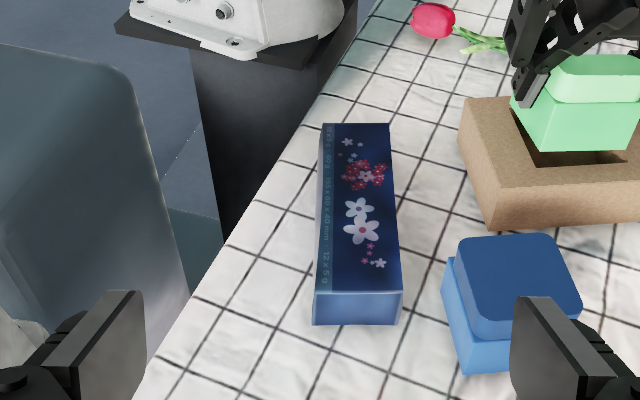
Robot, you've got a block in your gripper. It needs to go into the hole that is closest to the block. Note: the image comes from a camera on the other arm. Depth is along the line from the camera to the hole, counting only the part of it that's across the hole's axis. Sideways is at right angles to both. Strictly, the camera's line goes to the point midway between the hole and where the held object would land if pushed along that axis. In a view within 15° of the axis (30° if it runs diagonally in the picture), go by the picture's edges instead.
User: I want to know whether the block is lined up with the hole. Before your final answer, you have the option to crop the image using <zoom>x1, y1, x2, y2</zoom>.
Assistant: <zoom>430, 50, 640, 260</zoom>
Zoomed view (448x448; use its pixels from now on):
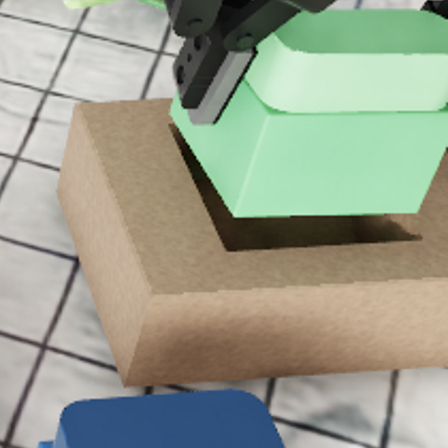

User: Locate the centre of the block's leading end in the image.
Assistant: x=287, y=161

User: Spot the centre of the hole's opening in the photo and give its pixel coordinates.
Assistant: x=289, y=179

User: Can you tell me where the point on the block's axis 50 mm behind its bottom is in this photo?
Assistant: x=336, y=26

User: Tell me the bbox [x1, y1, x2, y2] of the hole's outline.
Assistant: [167, 113, 424, 252]

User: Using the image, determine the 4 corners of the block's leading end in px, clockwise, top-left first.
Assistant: x=168, y=113, x=336, y=110, x=418, y=213, x=233, y=217

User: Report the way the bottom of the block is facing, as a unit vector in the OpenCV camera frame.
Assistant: [-0.05, 0.76, 0.65]

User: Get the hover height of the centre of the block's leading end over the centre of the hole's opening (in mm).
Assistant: 13 mm

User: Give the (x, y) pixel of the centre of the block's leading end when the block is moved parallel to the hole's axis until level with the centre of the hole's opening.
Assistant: x=277, y=189

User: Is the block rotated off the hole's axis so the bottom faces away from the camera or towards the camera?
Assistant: towards

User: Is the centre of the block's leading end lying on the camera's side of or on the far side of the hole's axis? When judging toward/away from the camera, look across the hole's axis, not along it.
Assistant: camera's side

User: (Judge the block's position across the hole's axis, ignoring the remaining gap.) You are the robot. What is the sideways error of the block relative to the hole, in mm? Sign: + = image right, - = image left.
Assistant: -3 mm

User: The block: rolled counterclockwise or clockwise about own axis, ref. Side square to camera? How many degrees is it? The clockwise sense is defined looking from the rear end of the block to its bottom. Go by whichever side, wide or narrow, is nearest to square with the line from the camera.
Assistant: counterclockwise, 32°
